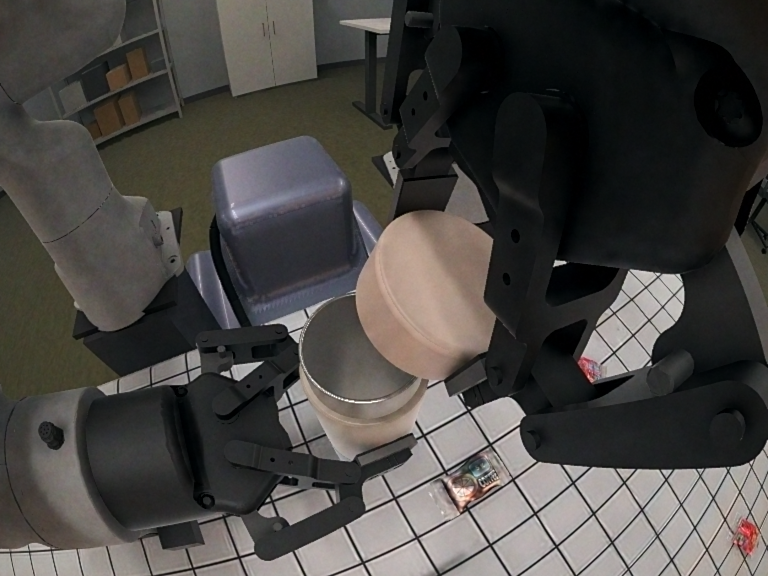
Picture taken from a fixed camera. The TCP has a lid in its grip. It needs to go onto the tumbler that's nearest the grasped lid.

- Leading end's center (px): (428, 307)
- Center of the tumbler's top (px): (362, 341)
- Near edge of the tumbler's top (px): (354, 404)
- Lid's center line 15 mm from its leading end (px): (446, 289)
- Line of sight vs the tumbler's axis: 30°
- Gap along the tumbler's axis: 1.20 cm
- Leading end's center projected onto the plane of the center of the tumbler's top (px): (425, 322)
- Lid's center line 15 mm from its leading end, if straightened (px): (433, 284)
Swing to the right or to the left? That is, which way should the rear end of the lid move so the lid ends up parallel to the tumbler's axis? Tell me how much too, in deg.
Left, 20°
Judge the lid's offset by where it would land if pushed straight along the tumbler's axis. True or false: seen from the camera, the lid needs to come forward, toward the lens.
True
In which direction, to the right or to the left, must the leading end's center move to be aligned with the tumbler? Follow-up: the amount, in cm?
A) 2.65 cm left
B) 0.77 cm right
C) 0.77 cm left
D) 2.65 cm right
A
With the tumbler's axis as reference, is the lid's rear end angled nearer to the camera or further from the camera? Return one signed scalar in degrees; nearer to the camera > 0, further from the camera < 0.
6
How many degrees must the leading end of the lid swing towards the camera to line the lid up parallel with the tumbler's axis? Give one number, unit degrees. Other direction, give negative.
6
